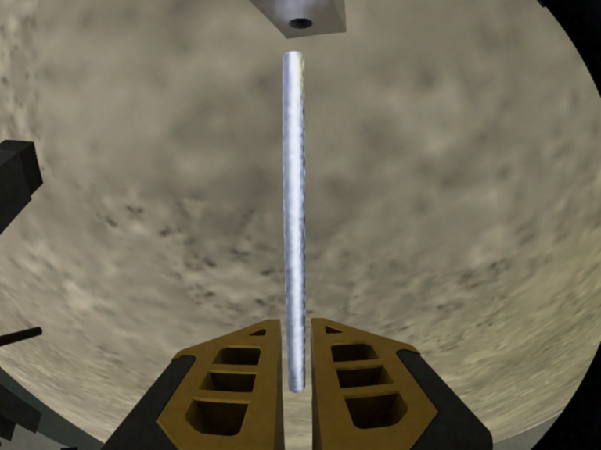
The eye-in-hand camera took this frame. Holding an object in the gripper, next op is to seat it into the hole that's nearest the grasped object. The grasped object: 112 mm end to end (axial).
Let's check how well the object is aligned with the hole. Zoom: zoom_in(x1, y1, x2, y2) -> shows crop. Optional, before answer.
zoom_in(230, 0, 380, 150)
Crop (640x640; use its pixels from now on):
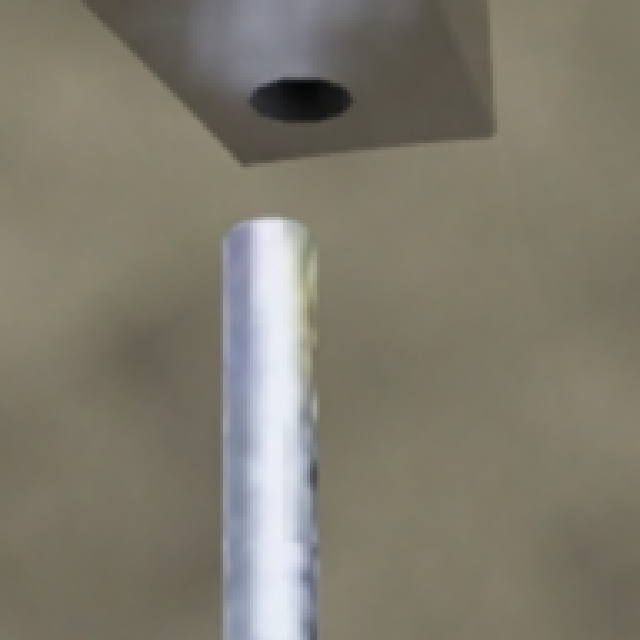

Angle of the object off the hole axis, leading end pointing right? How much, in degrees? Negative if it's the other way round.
0

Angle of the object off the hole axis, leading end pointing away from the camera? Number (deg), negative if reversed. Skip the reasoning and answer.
-1

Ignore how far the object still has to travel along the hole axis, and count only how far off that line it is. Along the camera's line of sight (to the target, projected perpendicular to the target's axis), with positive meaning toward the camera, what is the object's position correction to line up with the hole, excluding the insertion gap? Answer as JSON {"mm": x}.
{"mm": 3.9}

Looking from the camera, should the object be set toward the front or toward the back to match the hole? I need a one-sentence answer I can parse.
It should be set toward the front.
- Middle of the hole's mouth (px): [300, 100]
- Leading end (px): [269, 231]
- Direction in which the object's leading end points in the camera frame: [-0.01, -0.98, -0.20]
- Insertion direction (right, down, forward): [-0.01, -0.98, -0.19]
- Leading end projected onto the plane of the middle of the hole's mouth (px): [268, 125]
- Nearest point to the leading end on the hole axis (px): [302, 209]
